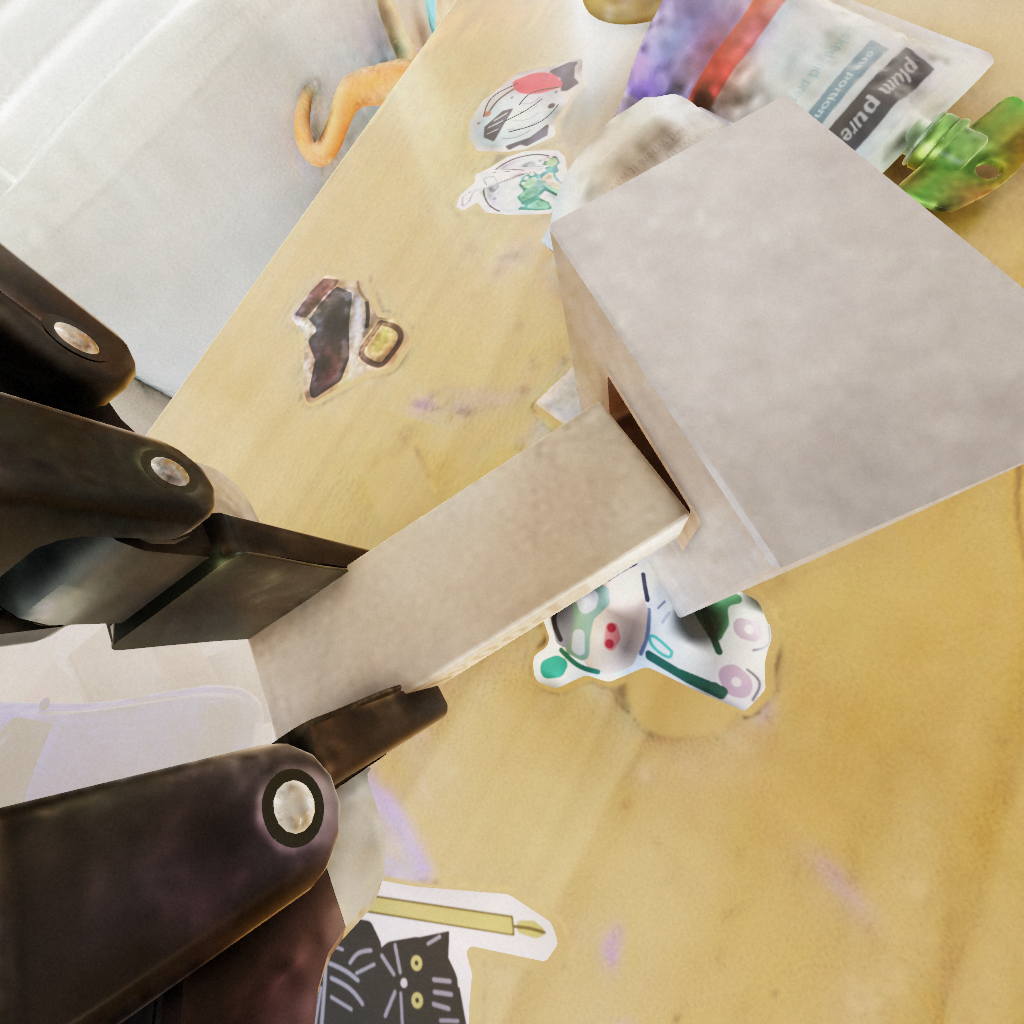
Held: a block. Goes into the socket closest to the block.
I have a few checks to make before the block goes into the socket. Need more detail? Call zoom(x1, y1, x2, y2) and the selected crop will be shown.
zoom(200, 270, 800, 870)
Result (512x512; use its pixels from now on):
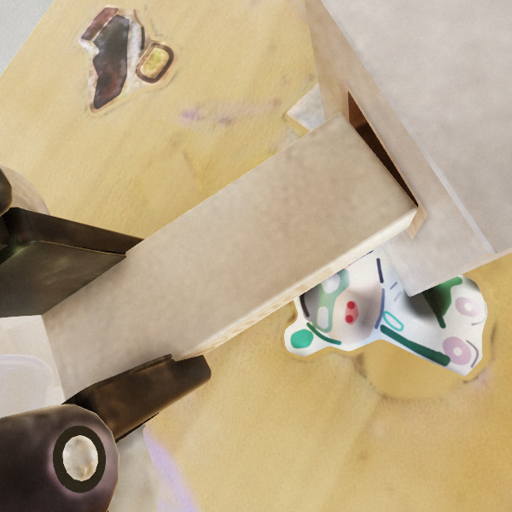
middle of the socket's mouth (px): (378, 161)
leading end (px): (376, 170)
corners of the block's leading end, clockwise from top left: (340, 110), (419, 208), (409, 227), (344, 142)
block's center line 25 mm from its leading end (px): (274, 235)
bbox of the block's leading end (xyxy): [340, 110, 419, 227]
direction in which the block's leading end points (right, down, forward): [0.84, -0.54, -0.06]
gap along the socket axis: 1.6 mm
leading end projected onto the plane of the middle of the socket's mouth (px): (383, 166)
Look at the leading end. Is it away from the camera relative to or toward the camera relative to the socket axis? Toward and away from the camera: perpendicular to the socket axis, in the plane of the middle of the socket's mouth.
toward
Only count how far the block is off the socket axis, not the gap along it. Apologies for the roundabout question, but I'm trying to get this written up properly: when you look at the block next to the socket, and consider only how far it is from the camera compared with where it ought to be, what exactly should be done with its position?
Move it farther from the camera
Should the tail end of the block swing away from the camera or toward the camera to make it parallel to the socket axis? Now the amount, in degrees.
2° away
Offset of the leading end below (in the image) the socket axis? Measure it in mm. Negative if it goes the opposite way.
+1.4
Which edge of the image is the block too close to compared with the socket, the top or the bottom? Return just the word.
bottom
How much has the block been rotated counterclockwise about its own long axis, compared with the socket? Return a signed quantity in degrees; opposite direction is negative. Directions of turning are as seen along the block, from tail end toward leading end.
-1
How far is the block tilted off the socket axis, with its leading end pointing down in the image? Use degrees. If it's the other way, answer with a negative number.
-7
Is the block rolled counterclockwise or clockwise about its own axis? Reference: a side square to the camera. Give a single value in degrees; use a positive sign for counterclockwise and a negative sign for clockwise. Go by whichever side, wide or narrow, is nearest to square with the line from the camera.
+17
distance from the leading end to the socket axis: 2.5 mm
